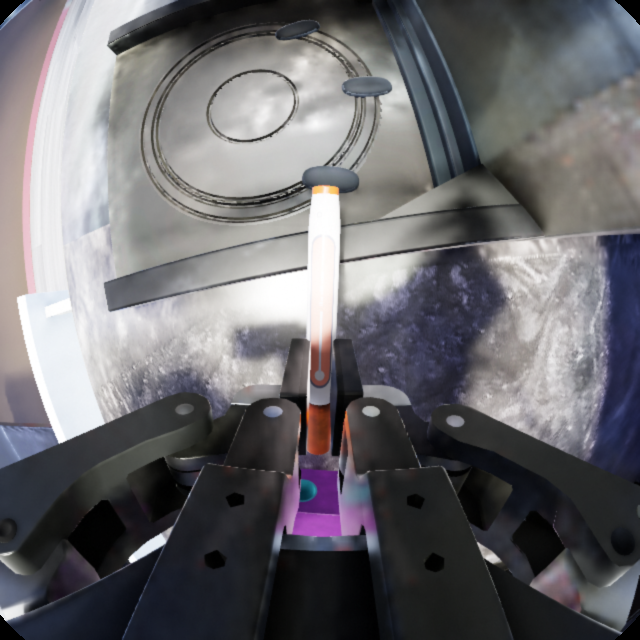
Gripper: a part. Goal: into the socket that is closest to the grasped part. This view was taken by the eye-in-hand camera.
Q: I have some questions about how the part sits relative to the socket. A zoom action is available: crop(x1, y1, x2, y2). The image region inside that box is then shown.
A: crop(240, 350, 420, 530)
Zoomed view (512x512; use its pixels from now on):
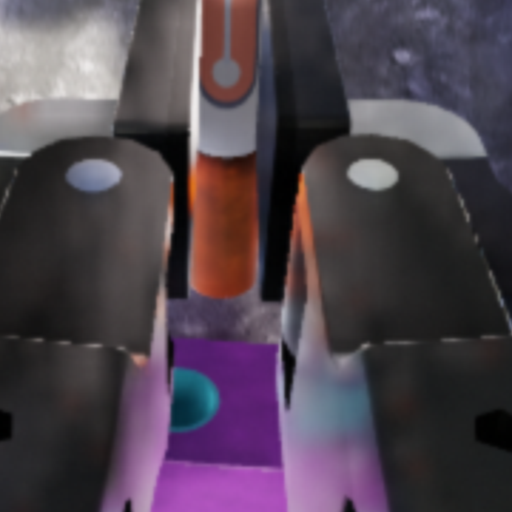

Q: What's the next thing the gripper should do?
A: Swing the part's rear end 4.3 degrees closer to the camera, pivoting on its leading end. Shift the part 7 mm left and 4 mm closer to the camera. Then guide it straight in.

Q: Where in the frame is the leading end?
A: (221, 276)

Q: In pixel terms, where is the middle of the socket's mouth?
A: (177, 399)

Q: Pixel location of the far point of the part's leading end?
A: (220, 255)

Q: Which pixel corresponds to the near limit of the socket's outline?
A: (177, 427)

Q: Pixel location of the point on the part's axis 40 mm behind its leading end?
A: (229, 24)

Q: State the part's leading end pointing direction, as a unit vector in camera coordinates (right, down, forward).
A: [-0.03, 0.96, 0.28]

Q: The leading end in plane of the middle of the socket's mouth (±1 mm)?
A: no

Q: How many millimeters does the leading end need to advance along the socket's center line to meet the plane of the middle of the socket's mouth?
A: 25 mm

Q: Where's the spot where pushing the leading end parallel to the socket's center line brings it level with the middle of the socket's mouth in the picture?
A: (220, 381)

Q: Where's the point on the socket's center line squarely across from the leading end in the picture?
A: (172, 295)

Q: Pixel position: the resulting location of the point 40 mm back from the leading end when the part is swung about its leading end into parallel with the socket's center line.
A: (222, 35)

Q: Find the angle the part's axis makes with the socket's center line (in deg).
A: 4.5 degrees
